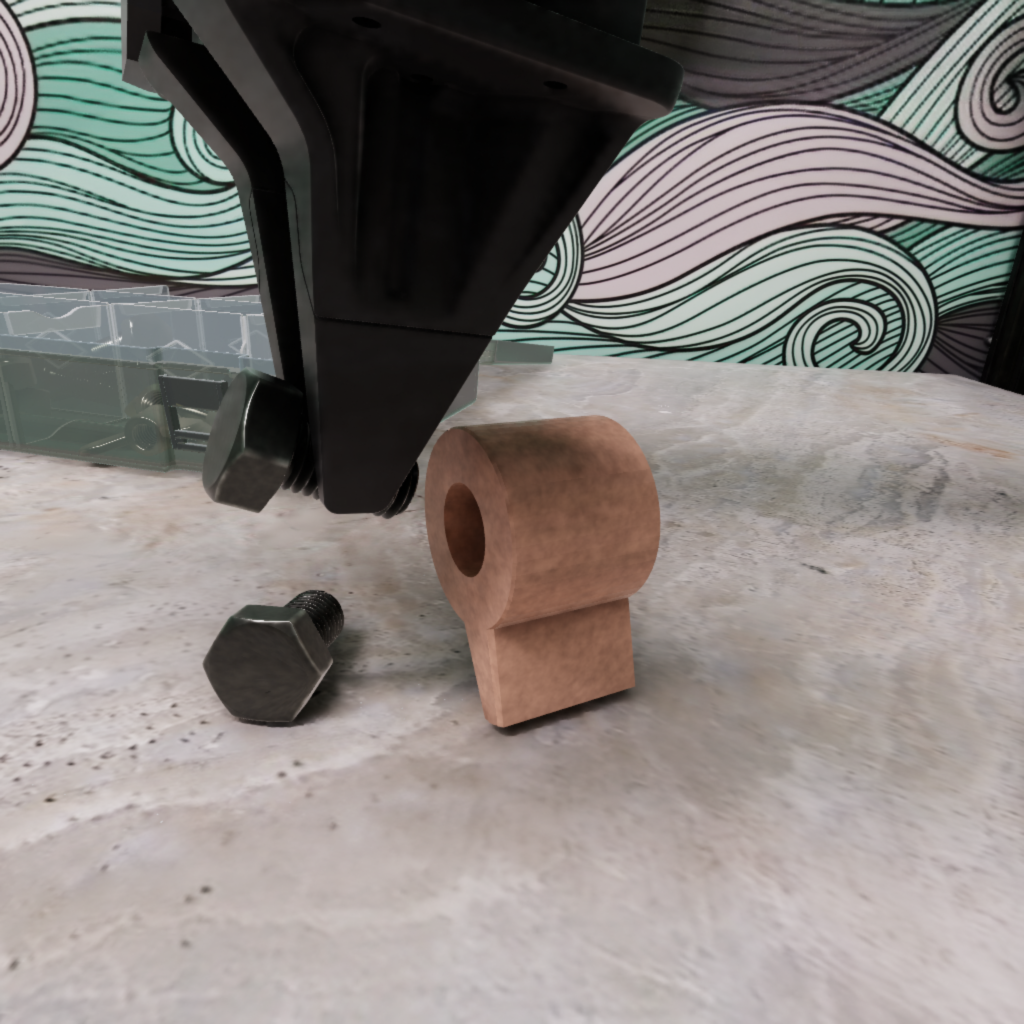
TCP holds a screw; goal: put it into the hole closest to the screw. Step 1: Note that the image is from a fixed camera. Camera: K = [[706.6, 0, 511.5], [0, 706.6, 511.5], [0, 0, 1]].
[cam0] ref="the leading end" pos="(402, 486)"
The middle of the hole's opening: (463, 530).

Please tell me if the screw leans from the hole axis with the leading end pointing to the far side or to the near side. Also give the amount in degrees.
9° to the far side
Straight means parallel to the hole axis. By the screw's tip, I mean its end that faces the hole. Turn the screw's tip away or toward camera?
toward
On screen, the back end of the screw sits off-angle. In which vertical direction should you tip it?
Down
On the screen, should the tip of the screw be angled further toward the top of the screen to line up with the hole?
Yes
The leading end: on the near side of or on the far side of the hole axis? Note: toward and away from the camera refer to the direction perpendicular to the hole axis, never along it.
near side
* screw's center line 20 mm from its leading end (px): (303, 455)
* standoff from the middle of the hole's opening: 1.2 cm
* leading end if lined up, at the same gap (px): (406, 539)
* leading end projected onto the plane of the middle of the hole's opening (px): (460, 479)
